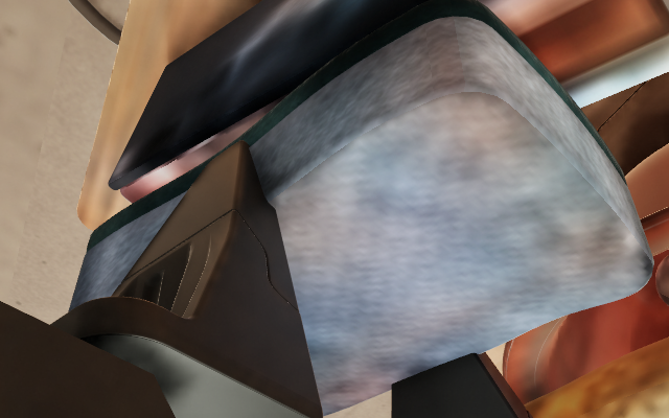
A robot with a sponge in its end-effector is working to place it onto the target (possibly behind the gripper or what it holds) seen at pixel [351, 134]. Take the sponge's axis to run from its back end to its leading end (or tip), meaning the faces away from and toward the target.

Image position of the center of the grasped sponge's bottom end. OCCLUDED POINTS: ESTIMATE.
(342, 210)
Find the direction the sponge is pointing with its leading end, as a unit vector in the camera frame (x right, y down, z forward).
[0.01, -0.74, 0.67]
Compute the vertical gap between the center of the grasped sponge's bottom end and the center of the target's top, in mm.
15 mm
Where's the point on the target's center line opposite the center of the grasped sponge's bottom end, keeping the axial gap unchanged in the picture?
(341, 182)
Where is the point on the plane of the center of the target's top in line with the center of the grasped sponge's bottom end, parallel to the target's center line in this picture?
(352, 162)
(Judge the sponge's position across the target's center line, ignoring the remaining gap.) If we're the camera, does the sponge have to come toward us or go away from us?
toward us
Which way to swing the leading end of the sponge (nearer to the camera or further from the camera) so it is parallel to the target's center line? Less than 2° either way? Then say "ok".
ok
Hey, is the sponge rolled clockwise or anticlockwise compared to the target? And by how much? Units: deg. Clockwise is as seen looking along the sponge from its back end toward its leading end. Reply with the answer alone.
Anticlockwise, 2.1°
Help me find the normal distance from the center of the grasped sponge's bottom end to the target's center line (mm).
9 mm
